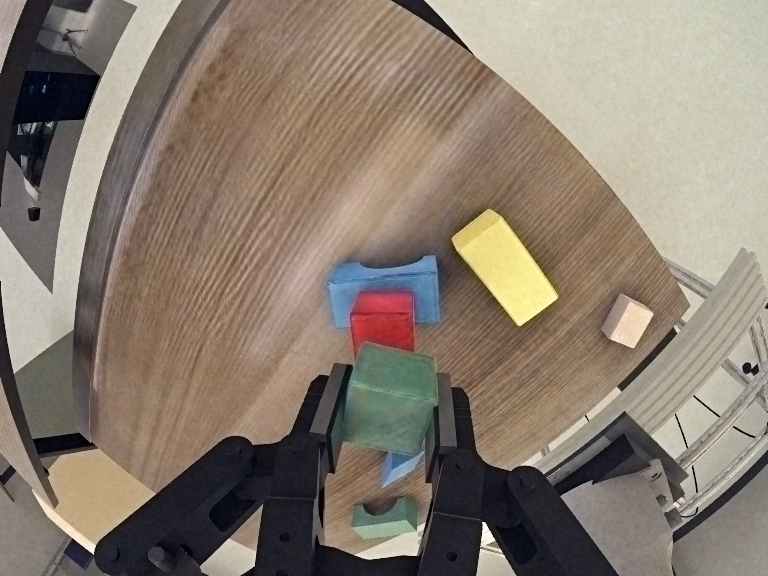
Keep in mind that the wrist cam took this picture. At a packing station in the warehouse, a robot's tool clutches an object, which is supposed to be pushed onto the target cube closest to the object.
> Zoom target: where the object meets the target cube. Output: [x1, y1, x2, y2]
[280, 220, 480, 420]
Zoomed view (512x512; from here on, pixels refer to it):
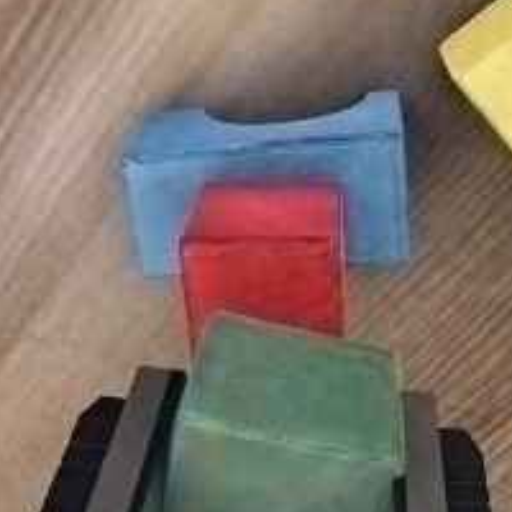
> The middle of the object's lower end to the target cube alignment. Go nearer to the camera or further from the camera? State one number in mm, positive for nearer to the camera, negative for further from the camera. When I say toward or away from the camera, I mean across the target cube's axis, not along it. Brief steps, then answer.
Leading end at (286,402), target cube at (262,313)
Gap along the axis ≈ 23.2 mm
Pushed straight on, it lands at (293,326)
Its miss has a component of 9.1 px further from the camera
Scale that way ≈ 4.59 px/mm
Offset = 9.1 / 4.59 = 2.0 mm
So: +2.0
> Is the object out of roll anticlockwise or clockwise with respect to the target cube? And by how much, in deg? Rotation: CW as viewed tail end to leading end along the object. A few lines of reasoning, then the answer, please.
Across its leading end, its midline runs from (193,380) to (377,422)
Matched to the target cube, that would run from (192,400) to (381,402)
So it's rolled about 15° clockwise
So: 15° clockwise
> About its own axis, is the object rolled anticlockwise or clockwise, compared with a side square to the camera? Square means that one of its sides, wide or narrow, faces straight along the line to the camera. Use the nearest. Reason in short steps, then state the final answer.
Across its leading end, its midline runs from (193,380) to (377,422)
Square to the camera, that would run from (192,390) to (380,412)
So it's rolled about 7° clockwise
So: Clockwise
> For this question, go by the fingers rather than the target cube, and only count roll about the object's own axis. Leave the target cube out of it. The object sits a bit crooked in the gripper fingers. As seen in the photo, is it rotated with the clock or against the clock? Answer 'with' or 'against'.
with
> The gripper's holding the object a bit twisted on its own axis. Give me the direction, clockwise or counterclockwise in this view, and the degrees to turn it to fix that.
Counterclockwise, 9°
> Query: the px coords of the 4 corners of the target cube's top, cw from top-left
(176,244), (342,244), (343,376), (189,375)
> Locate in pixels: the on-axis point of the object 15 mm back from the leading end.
(278,460)
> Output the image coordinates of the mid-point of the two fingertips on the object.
(280,452)
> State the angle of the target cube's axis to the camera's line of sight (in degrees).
32
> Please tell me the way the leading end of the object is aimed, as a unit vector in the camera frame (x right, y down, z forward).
[0.09, -0.35, 0.93]
